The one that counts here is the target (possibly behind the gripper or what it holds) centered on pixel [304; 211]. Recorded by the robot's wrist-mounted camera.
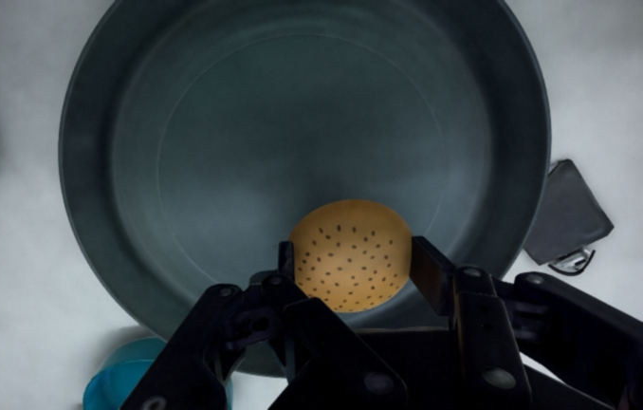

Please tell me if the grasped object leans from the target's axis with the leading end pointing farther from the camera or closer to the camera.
Closer

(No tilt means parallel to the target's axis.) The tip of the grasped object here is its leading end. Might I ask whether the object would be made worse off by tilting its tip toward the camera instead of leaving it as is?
Yes

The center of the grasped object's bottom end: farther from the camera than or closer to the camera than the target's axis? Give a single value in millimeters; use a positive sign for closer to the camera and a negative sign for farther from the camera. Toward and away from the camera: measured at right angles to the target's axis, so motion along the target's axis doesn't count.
-28.1

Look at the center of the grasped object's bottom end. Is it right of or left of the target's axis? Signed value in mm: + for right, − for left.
15.8

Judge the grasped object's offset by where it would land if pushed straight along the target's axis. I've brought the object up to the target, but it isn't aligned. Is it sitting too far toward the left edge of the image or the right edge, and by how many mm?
The right edge, 15.8 mm
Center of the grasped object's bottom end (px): [347, 252]
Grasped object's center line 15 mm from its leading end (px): [353, 270]
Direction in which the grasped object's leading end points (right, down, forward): [-0.03, -0.45, 0.89]
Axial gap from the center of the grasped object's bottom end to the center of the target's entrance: 5.4 mm
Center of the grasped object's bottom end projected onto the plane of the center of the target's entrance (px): [345, 247]
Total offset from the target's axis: 32.2 mm
